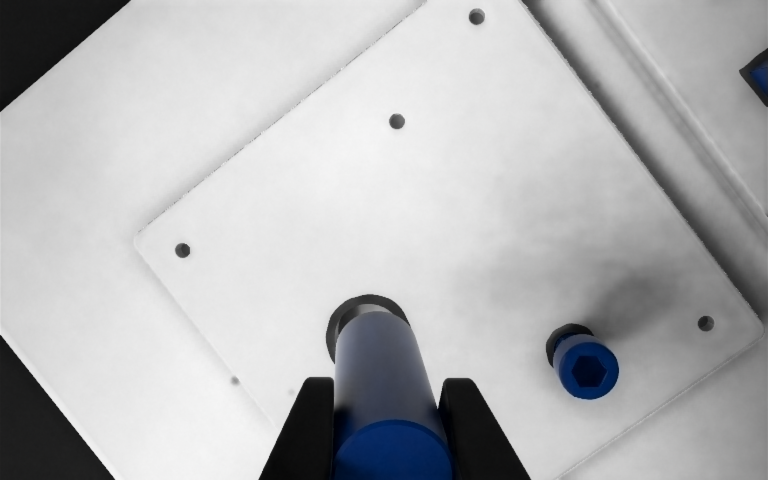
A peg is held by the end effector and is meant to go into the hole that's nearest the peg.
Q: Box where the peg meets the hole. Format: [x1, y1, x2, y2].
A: [170, 180, 470, 480]
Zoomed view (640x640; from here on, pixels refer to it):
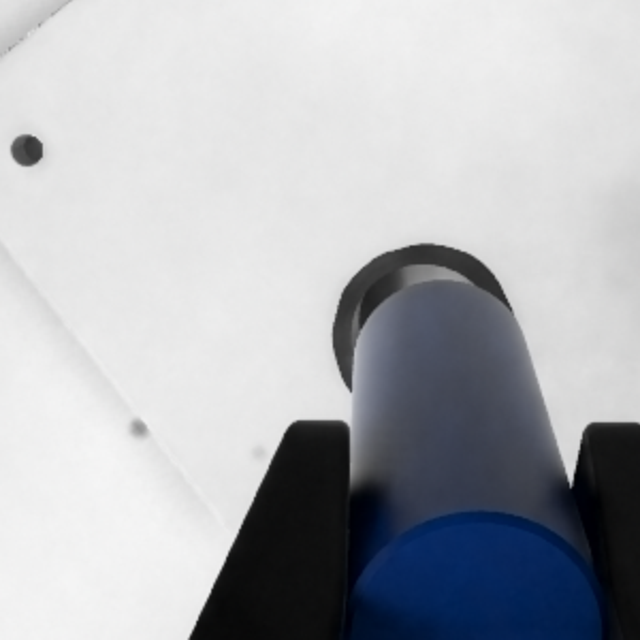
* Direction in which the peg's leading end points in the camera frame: [-0.05, -0.18, 0.98]
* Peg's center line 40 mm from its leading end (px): x=467, y=567
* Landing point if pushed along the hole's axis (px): x=464, y=288
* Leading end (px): x=441, y=362

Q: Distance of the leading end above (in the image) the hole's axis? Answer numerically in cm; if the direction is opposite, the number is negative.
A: 0.6
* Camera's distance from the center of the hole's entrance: 17.4 cm

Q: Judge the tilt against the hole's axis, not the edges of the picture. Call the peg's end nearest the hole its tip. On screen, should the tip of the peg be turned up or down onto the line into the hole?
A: down

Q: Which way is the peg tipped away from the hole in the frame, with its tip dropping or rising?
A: rising
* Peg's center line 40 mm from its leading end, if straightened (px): x=392, y=515

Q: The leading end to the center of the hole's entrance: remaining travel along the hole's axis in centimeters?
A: Unclear from nearly end-on: probably 3.1 to 4.9 cm. A look from the side would settle it.
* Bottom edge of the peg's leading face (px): x=440, y=445
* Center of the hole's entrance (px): x=424, y=337
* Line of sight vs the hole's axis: 14°
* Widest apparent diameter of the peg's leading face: 175 px
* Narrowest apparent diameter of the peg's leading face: 166 px

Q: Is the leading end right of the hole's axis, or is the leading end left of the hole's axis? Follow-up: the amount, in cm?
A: Right, 0.5 cm

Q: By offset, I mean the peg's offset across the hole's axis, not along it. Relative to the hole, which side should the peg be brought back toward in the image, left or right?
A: Left

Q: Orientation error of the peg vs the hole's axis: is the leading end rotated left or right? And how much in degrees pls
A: Left, 7°

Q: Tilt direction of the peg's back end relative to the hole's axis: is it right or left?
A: Right
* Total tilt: 9°
